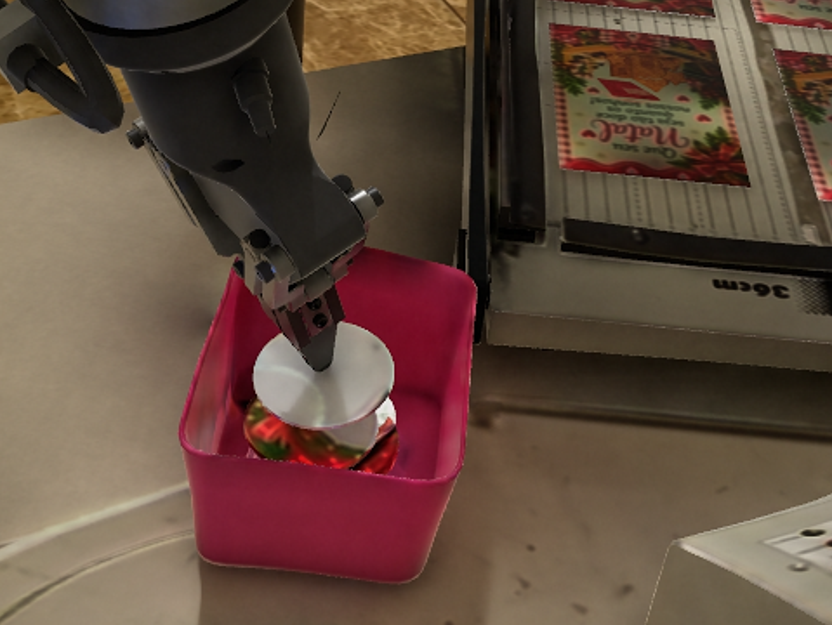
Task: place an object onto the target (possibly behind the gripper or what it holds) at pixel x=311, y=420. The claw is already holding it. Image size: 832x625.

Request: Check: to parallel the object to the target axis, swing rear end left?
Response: no
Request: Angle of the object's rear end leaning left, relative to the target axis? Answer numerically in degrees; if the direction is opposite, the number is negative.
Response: 5
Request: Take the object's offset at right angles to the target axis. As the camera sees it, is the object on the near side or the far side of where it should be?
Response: the near side
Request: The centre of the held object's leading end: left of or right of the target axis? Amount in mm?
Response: right, 4 mm
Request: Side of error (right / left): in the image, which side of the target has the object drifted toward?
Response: Right
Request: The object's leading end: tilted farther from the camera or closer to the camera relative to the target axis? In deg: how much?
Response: farther, 6°
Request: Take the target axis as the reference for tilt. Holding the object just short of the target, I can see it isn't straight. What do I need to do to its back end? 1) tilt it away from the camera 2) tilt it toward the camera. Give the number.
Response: 1
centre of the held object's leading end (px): (324, 375)
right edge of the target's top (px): (379, 424)
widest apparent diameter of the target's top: 135 px
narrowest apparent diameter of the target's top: 95 px
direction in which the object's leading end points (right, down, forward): [-0.01, 0.68, 0.73]
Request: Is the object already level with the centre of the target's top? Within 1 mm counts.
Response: no
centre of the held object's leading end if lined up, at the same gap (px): (314, 364)
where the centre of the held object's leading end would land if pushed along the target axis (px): (320, 431)
